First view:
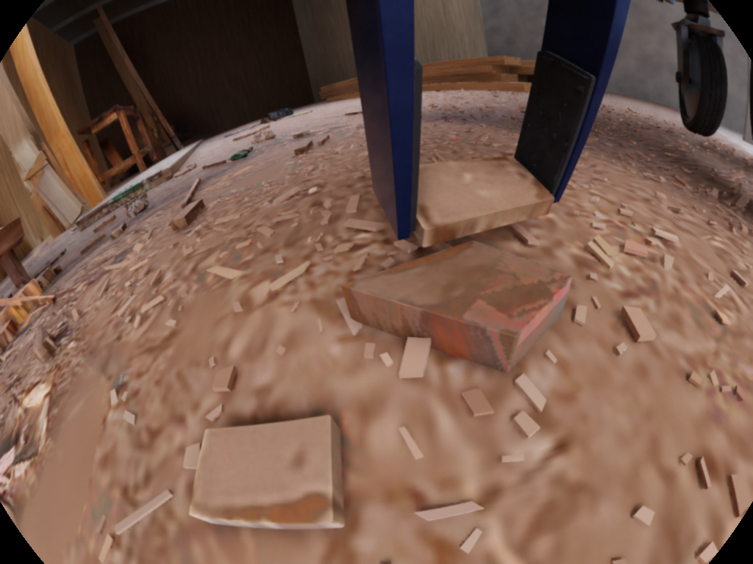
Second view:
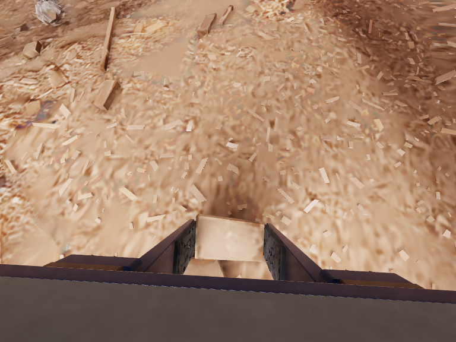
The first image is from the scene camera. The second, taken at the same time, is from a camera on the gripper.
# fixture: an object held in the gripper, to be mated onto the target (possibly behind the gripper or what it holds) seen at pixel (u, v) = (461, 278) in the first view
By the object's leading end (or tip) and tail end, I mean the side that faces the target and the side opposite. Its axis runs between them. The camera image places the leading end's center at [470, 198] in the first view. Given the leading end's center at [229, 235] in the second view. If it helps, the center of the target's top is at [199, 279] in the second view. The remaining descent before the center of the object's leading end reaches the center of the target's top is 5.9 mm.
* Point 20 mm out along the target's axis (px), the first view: [459, 209]
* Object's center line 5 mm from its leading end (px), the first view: [472, 187]
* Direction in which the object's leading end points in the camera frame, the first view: [0.06, 0.58, 0.81]
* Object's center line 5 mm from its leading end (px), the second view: [229, 237]
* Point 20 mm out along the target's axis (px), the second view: [194, 284]
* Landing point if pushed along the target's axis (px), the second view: [229, 235]
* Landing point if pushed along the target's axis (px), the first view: [470, 212]
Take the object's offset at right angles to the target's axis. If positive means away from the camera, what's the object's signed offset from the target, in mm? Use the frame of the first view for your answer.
+41.0 mm
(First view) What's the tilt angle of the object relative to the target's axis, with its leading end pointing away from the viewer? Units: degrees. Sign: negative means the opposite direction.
15
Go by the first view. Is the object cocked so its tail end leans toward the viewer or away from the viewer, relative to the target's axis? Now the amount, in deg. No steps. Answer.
Toward, 15°
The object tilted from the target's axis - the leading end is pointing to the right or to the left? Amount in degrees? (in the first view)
Left, 10°
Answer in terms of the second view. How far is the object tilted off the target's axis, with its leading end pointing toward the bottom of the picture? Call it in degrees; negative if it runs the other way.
-18
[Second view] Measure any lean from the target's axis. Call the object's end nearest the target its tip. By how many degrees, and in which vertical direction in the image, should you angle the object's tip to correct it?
18° down
